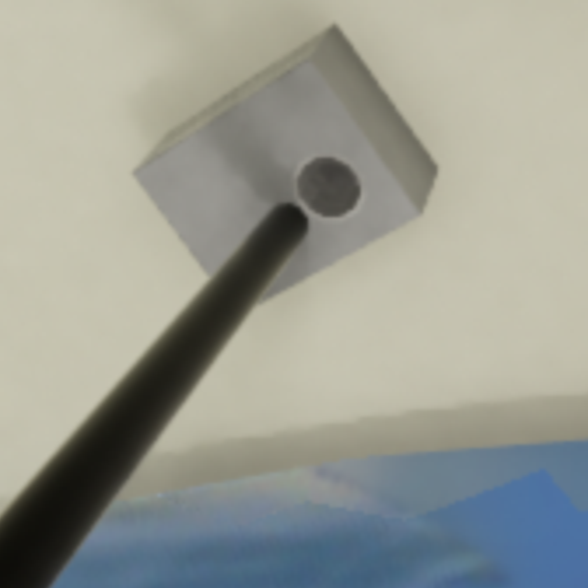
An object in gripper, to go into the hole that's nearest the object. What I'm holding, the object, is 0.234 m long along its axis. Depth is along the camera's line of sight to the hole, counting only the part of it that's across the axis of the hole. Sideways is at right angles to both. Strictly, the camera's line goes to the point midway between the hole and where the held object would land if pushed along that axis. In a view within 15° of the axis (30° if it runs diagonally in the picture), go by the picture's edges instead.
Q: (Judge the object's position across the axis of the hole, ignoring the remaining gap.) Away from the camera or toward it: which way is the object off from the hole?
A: away
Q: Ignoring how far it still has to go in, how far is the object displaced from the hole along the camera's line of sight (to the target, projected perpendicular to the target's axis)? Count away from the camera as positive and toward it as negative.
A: +5.8 mm
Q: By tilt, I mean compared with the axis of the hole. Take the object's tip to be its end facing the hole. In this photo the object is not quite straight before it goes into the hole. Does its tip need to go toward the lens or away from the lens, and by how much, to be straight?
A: Toward the lens, 9°
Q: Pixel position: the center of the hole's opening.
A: [328, 187]
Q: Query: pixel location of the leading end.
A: [287, 224]
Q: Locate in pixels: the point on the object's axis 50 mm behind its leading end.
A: [220, 307]
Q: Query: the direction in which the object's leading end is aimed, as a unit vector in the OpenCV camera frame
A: [0.27, -0.17, 0.95]
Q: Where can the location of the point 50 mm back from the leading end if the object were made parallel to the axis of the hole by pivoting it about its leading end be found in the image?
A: [210, 354]
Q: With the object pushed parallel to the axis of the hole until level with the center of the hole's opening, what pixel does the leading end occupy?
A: [300, 201]
